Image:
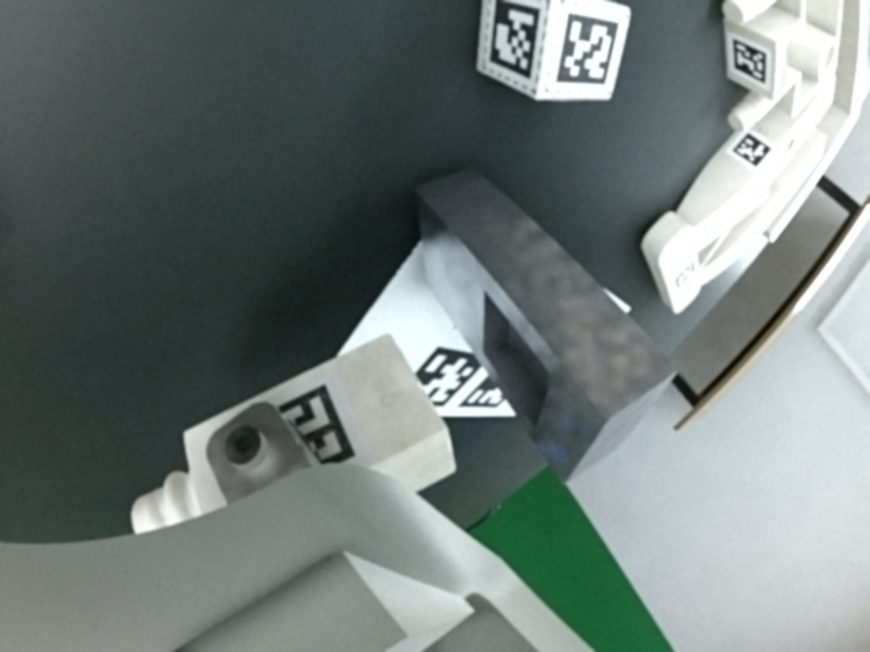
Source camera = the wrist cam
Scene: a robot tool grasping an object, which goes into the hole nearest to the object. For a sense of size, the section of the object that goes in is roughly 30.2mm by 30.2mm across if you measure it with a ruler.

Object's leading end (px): [424, 405]
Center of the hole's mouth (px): [511, 362]
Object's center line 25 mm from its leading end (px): [336, 449]
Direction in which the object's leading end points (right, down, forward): [0.88, -0.43, 0.21]
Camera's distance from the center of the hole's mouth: 12.2 cm
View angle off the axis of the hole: 70°
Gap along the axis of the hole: 29.1 mm
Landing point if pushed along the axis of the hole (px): [521, 357]
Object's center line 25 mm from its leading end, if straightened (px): [335, 446]
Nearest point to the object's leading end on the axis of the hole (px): [421, 406]
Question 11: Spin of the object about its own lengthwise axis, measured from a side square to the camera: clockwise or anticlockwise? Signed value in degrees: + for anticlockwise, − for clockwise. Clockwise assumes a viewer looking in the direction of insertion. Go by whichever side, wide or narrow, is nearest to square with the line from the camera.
26
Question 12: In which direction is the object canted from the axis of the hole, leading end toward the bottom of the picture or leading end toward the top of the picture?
Up
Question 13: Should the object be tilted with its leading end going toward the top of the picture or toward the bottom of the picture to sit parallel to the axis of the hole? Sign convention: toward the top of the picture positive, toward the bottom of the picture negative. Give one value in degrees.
-2
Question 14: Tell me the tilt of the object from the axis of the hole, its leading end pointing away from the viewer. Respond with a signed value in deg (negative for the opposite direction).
-1
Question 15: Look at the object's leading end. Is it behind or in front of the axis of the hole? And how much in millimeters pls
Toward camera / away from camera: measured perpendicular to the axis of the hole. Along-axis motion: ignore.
In front, 8.8 mm
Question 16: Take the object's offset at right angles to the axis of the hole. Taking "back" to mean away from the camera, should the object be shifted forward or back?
back
